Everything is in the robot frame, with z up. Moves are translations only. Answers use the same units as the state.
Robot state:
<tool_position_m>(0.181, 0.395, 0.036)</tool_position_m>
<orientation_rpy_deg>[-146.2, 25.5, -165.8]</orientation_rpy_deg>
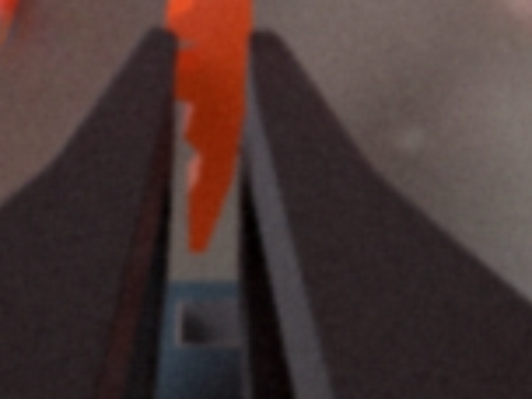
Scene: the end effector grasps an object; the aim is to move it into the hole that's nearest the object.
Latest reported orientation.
[-146.2, 25.5, -165.8]
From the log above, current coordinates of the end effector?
(0.181, 0.395, 0.036)
